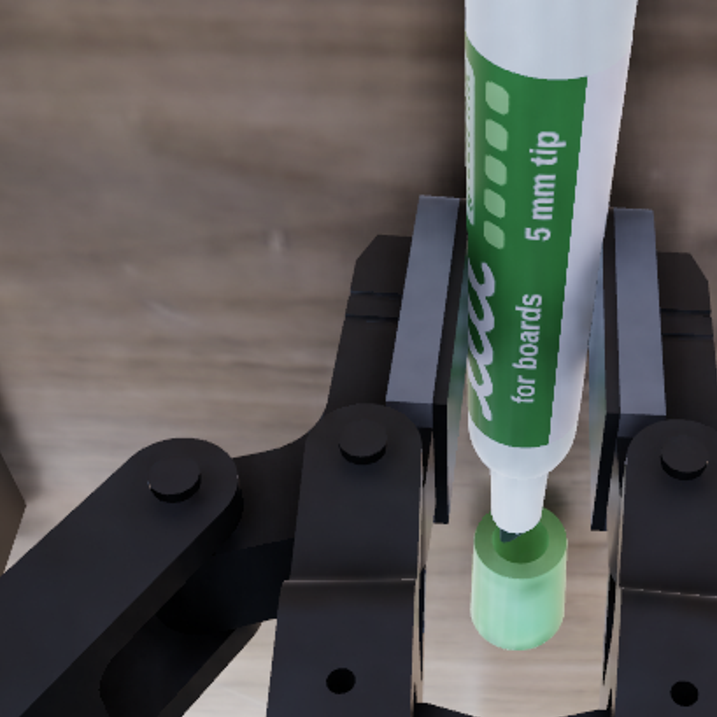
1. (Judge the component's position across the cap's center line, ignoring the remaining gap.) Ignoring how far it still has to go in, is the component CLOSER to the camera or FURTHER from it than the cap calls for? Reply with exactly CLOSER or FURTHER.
CLOSER

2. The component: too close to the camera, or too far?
Too close

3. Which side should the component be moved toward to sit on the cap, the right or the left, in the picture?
right

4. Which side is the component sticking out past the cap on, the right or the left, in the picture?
left
